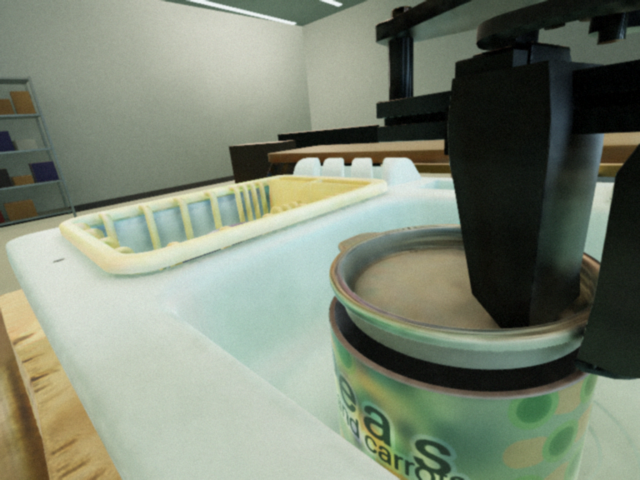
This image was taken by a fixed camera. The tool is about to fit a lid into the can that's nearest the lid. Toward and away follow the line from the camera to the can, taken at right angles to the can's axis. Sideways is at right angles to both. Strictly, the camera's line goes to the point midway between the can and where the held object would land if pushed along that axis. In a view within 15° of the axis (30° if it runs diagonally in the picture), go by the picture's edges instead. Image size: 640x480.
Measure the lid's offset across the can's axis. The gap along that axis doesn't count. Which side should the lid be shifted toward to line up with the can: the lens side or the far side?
the lens side

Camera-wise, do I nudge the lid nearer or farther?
nearer

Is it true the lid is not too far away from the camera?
No

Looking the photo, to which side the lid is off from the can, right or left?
Right

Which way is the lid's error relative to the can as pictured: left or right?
Right
